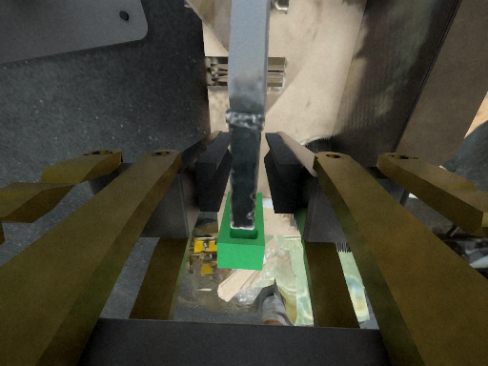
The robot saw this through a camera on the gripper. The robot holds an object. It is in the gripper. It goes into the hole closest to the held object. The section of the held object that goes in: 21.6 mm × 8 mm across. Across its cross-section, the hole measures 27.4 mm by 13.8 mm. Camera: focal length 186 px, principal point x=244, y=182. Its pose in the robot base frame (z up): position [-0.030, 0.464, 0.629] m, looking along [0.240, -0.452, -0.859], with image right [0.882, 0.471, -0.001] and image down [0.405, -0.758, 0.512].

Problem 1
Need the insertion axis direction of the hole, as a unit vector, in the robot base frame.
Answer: [0.44, -0.90, 0.00]

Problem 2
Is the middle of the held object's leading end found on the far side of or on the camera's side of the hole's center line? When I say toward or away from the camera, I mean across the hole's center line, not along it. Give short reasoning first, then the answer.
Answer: Leading end at x=242, y=227, hole at x=243, y=233
Gap along the axis ≈ 10.9 mm
Pushed straight in, it lands at x=242, y=235
Its miss has a component of 2.7 px towards the camera
Scale that way ≈ 0.79 px/mm
Offset = 2.7 / 0.79 = 3.4 mm
So: camera's side

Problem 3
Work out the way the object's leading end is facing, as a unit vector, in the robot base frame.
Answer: [0.45, -0.89, -0.03]

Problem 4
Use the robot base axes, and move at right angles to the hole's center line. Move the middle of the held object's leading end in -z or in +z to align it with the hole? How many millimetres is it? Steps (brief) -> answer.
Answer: Move right ≈ 1.7 mm, along [0.90, 0.44, 0.03]
Move away from the camera ≈ 3.4 mm, along [0.02, 0.01, -1.00]
z: 1.7 × 0.03 + 3.4 × -1.0 = -3.3 mm
So: -z, 3.3 mm

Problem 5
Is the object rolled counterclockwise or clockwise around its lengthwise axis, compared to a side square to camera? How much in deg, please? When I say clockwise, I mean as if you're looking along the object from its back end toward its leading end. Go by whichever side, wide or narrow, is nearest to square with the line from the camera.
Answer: clockwise, 4°

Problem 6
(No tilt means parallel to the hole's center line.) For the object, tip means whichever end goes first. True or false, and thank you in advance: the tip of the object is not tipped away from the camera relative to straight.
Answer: False

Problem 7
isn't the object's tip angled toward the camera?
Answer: no

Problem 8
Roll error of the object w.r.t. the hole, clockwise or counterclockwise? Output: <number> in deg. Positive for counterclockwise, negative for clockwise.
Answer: -2

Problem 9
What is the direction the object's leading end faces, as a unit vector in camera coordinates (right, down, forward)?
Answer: [-0.02, 0.85, 0.53]

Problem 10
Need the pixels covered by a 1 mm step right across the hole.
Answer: 1.0

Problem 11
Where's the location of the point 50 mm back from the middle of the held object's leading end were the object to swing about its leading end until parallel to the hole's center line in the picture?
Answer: x=244, y=180
